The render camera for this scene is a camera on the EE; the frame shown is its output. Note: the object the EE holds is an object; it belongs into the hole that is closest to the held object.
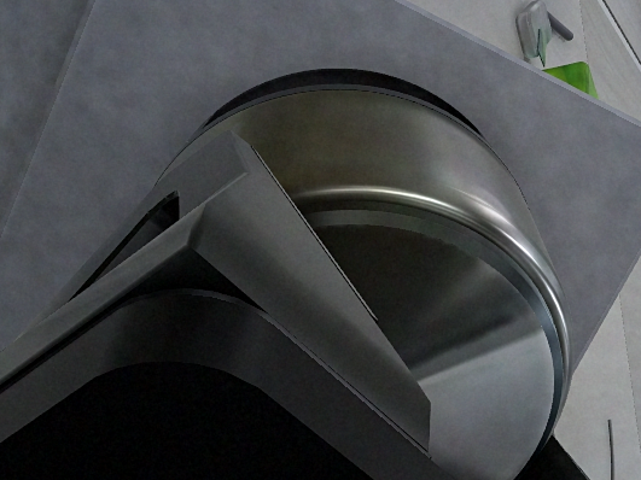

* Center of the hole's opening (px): [341, 255]
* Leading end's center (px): [339, 270]
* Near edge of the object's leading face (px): [352, 83]
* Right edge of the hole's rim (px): [523, 265]
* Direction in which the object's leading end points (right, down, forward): [-0.12, -0.51, 0.85]
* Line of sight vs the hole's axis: 16°
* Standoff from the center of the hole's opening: 13 mm
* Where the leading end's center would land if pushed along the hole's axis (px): [340, 249]
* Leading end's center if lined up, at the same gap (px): [339, 276]
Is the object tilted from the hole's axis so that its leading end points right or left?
Left
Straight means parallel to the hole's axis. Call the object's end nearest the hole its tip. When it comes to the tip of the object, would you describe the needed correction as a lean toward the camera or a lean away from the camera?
Away
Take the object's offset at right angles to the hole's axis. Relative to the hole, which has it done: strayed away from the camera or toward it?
toward
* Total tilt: 15°
